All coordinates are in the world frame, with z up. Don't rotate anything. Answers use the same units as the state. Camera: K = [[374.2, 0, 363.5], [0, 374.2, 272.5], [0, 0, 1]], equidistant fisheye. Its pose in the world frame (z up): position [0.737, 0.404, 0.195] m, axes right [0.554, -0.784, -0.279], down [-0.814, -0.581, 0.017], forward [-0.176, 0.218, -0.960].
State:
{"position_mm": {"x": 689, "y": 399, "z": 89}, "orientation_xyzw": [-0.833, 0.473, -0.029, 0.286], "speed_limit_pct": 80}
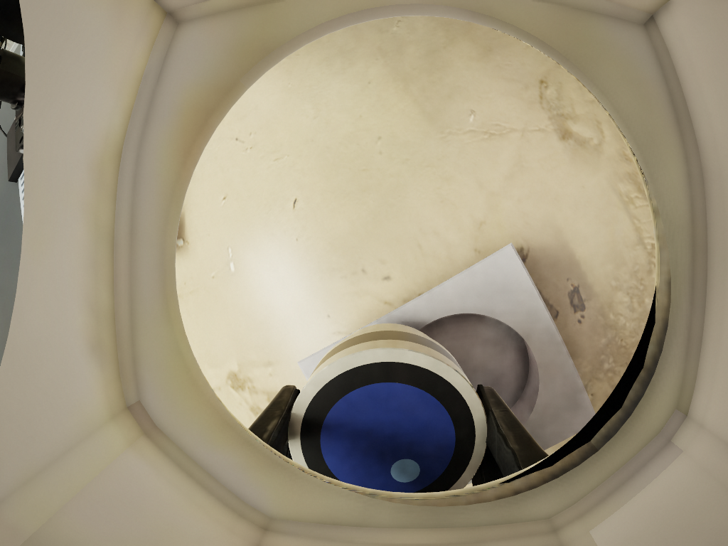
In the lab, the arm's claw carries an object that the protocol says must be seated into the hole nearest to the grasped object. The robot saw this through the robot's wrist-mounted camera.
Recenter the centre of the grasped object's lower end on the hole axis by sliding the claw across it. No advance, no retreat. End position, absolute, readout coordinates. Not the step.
{"x": 704, "y": 374, "z": 89}
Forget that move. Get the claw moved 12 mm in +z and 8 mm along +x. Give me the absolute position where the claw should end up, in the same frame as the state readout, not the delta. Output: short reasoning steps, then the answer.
Now at {"x": 689, "y": 399, "z": 89}
Move by {"x": 8, "y": 0, "z": 12}
x: 689 + 8 = 697
y: 399 + 0 = 399
z: 89 + 12 = 101
Answer: {"x": 697, "y": 399, "z": 101}
